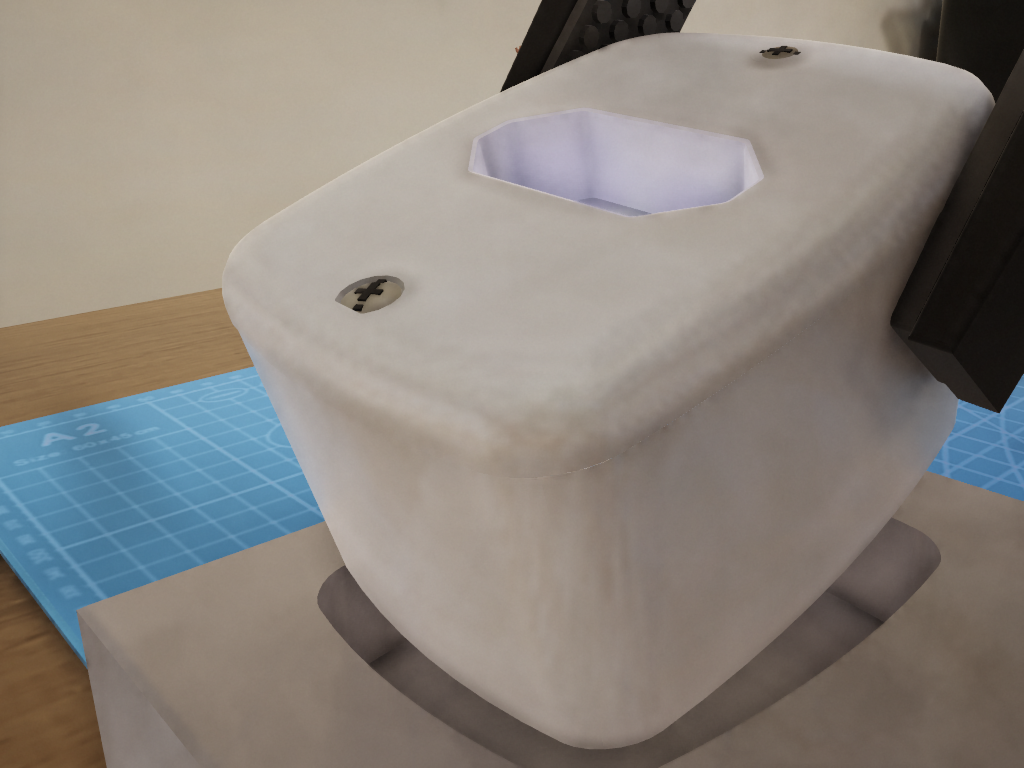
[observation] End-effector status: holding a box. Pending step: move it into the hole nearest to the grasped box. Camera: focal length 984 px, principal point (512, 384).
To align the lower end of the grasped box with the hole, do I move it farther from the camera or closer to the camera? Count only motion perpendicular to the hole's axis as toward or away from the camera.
Closer
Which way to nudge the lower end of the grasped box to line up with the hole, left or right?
Left
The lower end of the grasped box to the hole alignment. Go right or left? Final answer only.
Left
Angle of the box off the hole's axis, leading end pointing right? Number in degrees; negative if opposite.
7
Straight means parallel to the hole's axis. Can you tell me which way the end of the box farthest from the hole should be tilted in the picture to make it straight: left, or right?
Right
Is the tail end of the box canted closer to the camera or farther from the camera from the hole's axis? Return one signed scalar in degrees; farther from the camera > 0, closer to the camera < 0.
-18
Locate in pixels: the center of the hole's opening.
(636, 566)
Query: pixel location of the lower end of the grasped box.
(648, 476)
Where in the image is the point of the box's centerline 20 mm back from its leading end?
(632, 358)
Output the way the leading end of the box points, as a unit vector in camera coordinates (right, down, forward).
[0.18, 0.80, 0.58]
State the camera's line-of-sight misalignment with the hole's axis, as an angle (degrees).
60
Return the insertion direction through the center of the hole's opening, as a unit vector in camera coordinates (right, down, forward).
[0.02, 0.94, 0.33]
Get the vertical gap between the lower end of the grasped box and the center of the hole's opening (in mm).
14
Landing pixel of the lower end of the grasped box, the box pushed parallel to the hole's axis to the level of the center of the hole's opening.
(646, 564)
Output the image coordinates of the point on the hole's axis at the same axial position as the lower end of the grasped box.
(638, 478)
